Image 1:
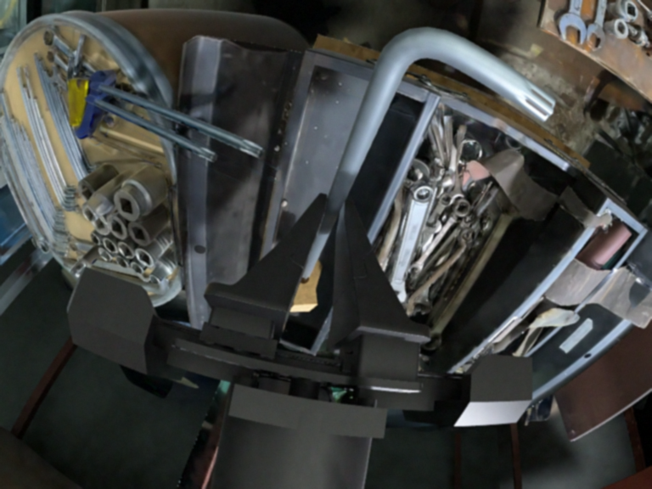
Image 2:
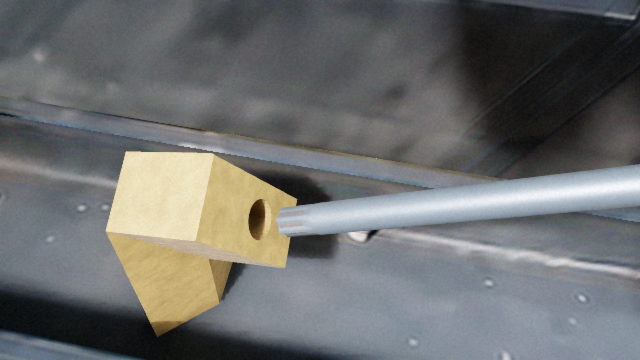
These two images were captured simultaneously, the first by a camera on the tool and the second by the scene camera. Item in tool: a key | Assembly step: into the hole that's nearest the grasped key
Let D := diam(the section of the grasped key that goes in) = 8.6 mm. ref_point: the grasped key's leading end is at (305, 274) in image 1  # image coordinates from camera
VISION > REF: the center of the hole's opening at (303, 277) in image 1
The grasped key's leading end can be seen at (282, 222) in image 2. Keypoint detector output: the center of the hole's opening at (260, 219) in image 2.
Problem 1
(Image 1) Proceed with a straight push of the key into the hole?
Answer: No. Swing the key's tail end 8° to the right and 4° toward the top of the picture, pivoting on its leading end. Then guide it straight in.
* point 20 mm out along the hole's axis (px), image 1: (308, 270)
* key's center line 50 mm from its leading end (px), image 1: (312, 257)
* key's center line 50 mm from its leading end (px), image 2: (460, 204)
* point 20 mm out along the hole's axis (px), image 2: (322, 224)
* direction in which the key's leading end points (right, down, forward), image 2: [-0.87, 0.12, 0.47]
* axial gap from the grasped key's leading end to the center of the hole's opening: 7.2 mm
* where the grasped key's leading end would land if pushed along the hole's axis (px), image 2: (260, 220)
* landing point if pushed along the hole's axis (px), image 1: (303, 277)
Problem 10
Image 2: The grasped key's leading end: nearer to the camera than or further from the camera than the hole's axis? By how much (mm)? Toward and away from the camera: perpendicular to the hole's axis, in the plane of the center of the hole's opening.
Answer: further, 0.5 mm
